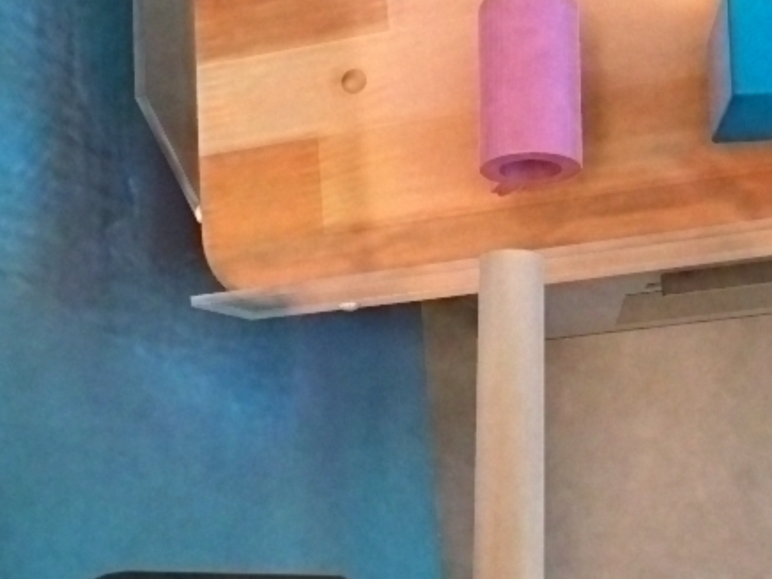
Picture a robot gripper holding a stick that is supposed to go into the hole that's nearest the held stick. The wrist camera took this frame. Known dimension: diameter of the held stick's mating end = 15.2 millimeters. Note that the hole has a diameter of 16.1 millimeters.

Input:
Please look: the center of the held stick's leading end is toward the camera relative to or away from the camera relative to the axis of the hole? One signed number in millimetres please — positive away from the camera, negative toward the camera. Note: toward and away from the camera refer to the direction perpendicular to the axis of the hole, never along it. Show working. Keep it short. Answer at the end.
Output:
Leading end at (511, 256), hole at (530, 170)
Gap along the axis ≈ 24.4 mm
Pushed straight in, it lands at (510, 155)
Its miss has a component of 15.3 px toward the camera
Scale that way ≈ 1.37 px/mm
Offset = 15.3 / 1.37 = 11.2 mm
Answer: -11.2
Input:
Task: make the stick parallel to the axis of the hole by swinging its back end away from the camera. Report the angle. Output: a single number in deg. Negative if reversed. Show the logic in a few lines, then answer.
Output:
If it were straight, the stick would be seen about 79° from end-on
It's seen about 76° from end-on
Its back end leans 79 - 76 = 3° toward the camera, so its leading end points away from the camera
Answer: 3
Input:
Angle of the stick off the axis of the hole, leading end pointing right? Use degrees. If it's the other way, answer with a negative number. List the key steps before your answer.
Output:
Leading end at (511, 256)
50 mm back along its center line: (508, 478)
If it were straight, that would be at (514, 477)
The difference has a component of 5.3 px left
At about 4.54 px/mm, that's 5.3 / 4.54 = 1.2 mm
Its back end leans asin(1.2 / 50) = 1° that way, so its leading end points right
Answer: 1
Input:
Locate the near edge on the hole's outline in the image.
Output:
(530, 159)
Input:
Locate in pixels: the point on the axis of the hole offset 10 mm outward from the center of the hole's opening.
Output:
(530, 208)
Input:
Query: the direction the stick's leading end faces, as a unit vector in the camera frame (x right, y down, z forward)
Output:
[0.02, -0.98, 0.18]
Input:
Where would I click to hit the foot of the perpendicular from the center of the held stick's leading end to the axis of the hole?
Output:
(531, 264)
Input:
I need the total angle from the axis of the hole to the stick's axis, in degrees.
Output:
3
